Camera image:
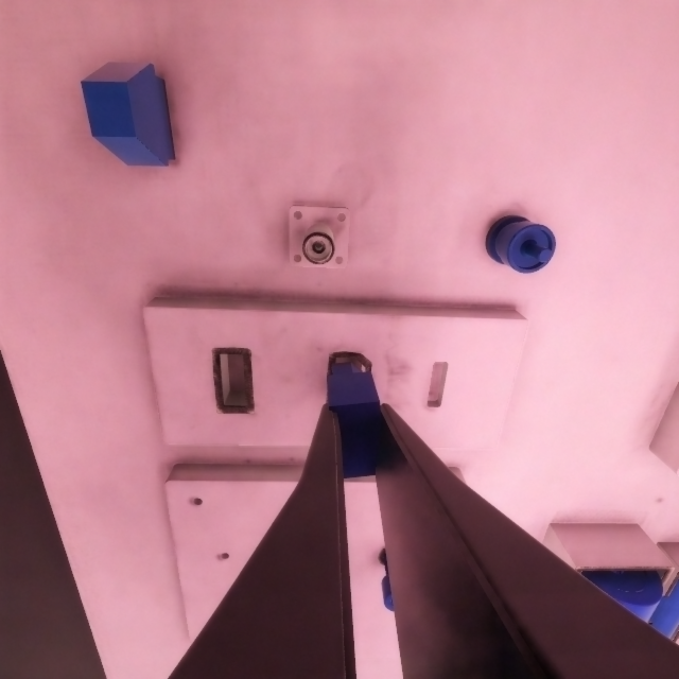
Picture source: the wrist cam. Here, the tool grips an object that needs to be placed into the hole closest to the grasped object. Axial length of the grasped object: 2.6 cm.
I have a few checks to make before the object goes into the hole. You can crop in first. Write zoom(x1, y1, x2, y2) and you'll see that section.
zoom(250, 270, 430, 450)
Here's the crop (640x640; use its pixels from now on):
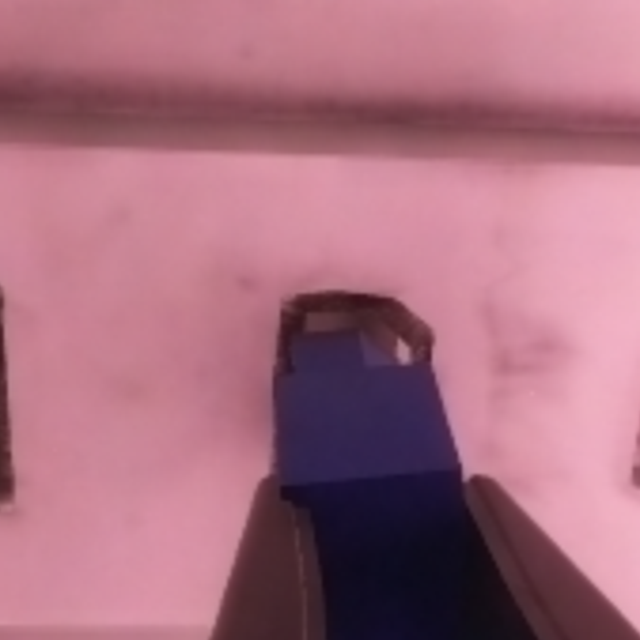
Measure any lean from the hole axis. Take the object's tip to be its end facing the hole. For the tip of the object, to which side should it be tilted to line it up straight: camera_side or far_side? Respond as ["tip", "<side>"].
["tip", "camera_side"]
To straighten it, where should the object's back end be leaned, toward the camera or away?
It should be leaned away from the camera.
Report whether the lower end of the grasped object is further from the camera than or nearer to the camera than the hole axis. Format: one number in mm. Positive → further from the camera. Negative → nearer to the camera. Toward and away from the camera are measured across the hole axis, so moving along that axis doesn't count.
-3
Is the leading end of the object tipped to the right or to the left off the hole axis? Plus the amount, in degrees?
Left, 1°
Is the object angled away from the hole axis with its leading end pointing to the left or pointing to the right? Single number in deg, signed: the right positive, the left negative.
-1
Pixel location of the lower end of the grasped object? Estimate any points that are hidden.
(350, 422)
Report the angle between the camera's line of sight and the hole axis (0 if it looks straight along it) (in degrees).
31°
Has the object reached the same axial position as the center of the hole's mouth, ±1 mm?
No
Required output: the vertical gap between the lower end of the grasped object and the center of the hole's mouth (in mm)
9 mm
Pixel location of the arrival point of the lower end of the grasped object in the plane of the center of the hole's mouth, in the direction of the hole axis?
(345, 373)
